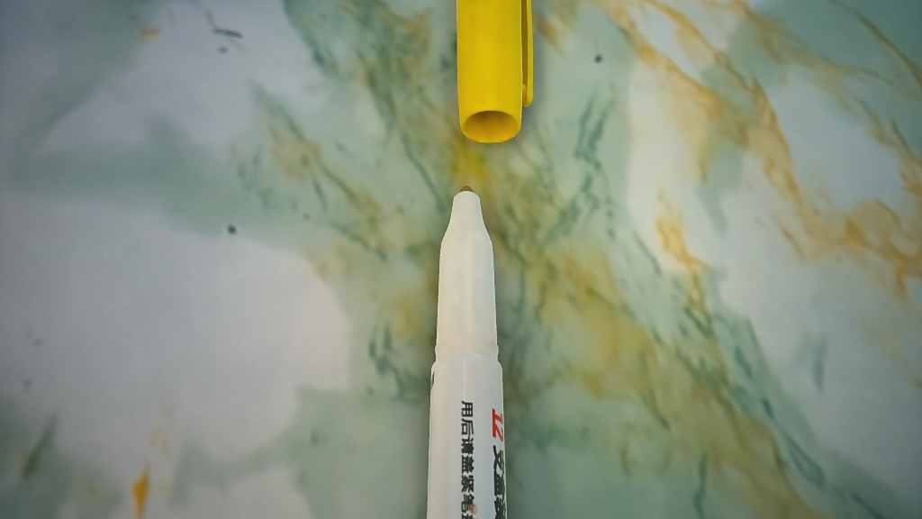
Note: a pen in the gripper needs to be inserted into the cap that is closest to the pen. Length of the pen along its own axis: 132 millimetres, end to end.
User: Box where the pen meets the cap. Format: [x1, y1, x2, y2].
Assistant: [240, 0, 600, 360]
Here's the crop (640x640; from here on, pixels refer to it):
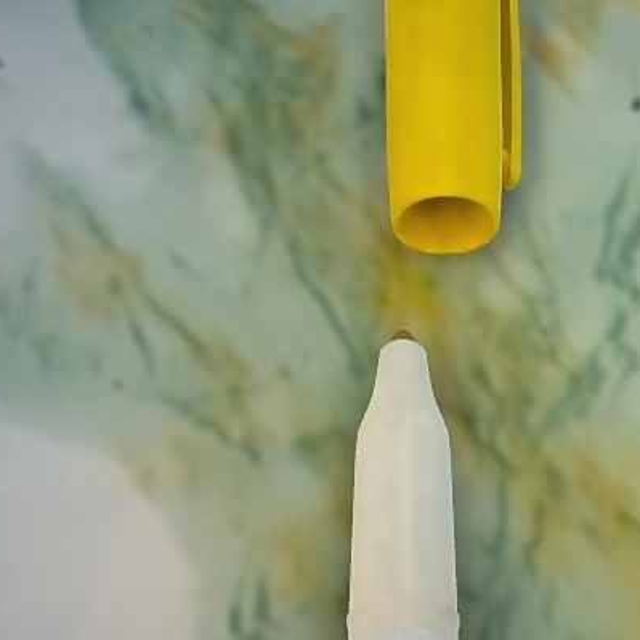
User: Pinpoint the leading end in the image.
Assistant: [402, 331]
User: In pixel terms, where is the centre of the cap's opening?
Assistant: [445, 225]
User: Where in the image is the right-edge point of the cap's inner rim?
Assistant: [493, 225]
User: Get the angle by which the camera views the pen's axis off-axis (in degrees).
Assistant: 52
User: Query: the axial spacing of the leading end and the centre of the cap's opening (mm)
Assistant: 14
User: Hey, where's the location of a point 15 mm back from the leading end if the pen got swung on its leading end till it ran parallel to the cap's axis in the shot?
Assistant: [402, 479]
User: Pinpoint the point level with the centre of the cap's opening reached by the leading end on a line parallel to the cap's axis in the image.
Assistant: [402, 203]
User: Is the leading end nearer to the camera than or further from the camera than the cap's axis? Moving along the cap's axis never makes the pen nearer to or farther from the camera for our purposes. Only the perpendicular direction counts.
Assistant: Nearer
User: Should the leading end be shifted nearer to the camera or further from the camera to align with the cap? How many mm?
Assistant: 4 mm further
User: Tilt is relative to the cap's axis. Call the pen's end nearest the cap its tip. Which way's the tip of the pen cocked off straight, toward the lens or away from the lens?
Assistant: Away
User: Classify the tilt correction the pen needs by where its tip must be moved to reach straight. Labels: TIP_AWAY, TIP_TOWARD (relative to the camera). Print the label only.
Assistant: TIP_TOWARD
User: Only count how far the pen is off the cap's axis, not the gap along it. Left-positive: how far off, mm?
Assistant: 4 mm
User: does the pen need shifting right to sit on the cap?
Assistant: yes
